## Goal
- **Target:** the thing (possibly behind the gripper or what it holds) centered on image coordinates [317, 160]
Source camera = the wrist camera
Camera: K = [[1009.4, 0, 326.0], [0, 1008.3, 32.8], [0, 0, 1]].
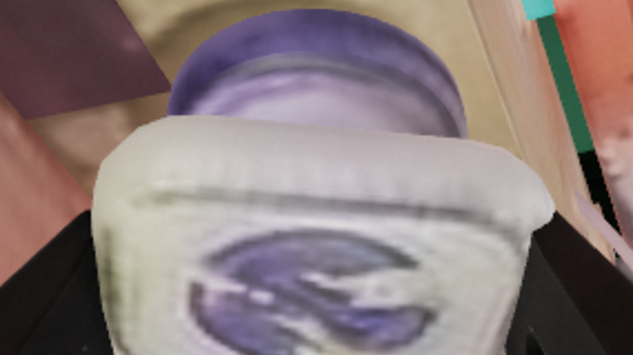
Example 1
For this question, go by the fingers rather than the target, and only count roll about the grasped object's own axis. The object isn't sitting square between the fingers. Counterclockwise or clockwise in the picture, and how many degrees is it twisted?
Clockwise, 7°
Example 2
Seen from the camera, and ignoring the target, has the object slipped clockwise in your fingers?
Yes
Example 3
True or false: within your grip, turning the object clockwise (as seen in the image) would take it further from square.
True
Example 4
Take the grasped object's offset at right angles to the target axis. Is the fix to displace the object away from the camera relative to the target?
No
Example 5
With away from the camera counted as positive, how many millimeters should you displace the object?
-3.6 mm
